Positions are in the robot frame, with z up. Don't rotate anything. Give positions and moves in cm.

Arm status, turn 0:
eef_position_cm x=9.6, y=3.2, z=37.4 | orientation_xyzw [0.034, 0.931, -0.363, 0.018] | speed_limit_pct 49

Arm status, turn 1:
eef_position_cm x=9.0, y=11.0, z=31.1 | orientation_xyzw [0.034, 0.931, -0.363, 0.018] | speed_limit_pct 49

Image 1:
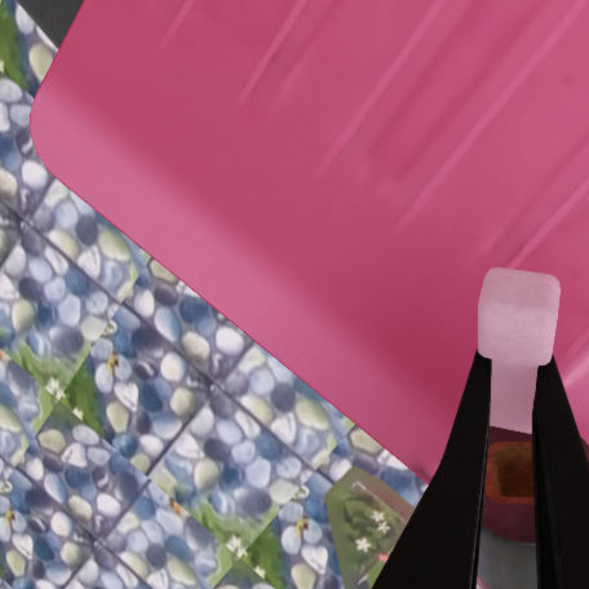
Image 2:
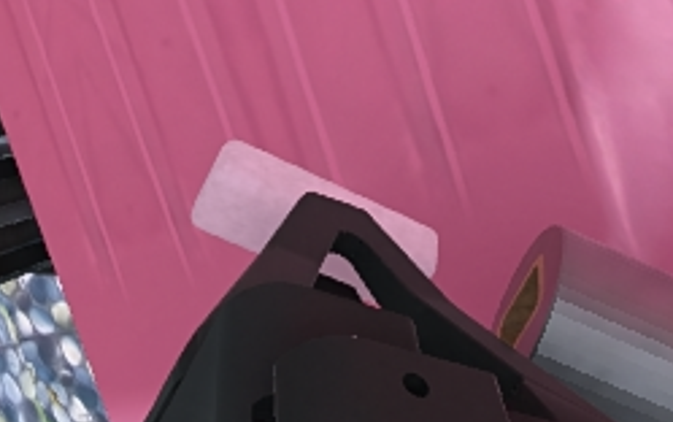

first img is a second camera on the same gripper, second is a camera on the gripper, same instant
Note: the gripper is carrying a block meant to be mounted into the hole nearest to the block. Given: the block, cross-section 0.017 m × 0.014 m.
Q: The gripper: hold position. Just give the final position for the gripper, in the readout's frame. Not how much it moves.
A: x=9.0, y=11.0, z=31.1
